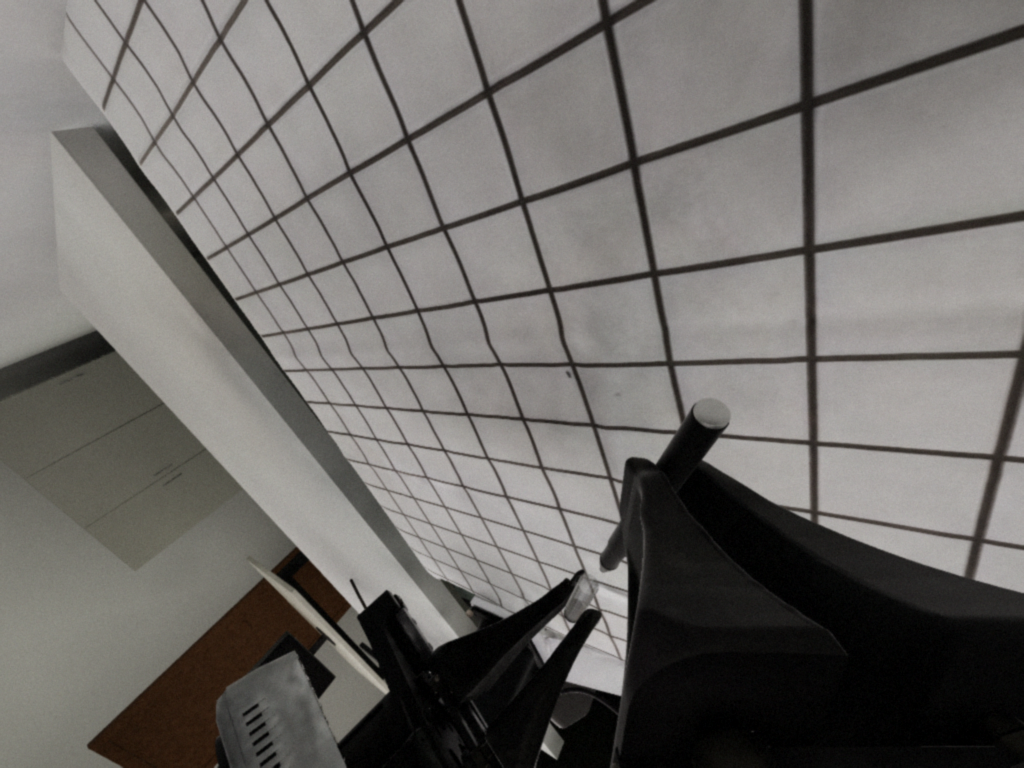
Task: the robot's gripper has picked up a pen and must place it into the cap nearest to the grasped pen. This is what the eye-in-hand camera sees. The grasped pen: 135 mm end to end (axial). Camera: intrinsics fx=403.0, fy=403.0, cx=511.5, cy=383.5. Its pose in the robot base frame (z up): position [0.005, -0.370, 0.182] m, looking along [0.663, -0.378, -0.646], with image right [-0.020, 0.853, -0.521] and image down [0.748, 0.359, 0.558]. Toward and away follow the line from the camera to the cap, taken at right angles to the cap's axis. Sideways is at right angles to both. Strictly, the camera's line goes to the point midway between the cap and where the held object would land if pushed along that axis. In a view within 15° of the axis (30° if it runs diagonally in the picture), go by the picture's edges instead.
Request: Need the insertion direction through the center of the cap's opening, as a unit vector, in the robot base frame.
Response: [1.00, -0.07, -0.01]
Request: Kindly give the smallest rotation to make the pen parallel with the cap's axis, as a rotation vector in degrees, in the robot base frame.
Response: [-1, -9, 0]
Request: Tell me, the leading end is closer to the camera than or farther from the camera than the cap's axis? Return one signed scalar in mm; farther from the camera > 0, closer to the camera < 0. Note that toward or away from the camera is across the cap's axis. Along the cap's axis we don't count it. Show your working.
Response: Leading end at (603, 569), cap at (588, 584)
Gap along the axis ≈ 1.4 mm
Pushed straight in, it lands at (602, 570)
Its miss has a component of 19.8 px farther from the camera
Scale that way ≈ 1.99 px/mm
Offset = 19.8 / 1.99 = 9.9 mm
Answer: +9.9
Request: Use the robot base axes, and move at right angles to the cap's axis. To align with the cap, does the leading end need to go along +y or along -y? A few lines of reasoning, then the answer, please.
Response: Move right ≈ -2.2 mm, along [0.07, 0.99, 0.09]
Move farther from the camera ≈ -9.9 mm, along [0.00, 0.09, -1.00]
y: -2.2 × 0.99 + -9.9 × 0.09 = -3.1 mm
Answer: -y
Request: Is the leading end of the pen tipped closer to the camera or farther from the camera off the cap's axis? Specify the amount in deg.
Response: 9° farther
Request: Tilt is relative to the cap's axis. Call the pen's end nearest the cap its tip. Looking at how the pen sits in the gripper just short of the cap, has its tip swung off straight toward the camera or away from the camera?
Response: Its tip has swung 9° away from the camera.
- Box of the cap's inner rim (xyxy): [578, 574, 598, 594]
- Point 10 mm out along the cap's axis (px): (593, 576)
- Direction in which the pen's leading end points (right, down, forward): [0.00, 0.62, 0.79]
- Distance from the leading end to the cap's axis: 10.2 mm
